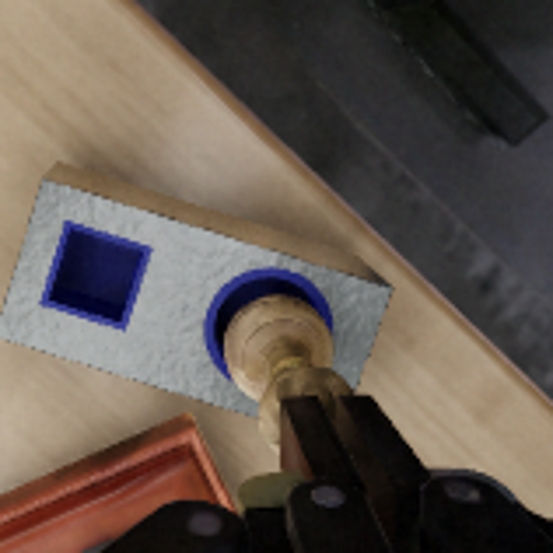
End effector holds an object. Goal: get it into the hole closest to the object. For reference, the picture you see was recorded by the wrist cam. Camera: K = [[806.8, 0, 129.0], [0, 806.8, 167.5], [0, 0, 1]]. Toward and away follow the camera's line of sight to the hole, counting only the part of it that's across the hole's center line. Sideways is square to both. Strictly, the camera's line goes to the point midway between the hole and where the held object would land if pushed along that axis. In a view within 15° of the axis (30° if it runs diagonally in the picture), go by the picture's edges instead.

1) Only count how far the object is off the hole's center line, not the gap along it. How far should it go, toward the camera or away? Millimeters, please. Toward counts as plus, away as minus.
+4.0 mm
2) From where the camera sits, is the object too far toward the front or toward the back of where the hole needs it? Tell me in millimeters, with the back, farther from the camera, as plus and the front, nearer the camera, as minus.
+4.0 mm
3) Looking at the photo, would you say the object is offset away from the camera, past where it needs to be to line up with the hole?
Yes
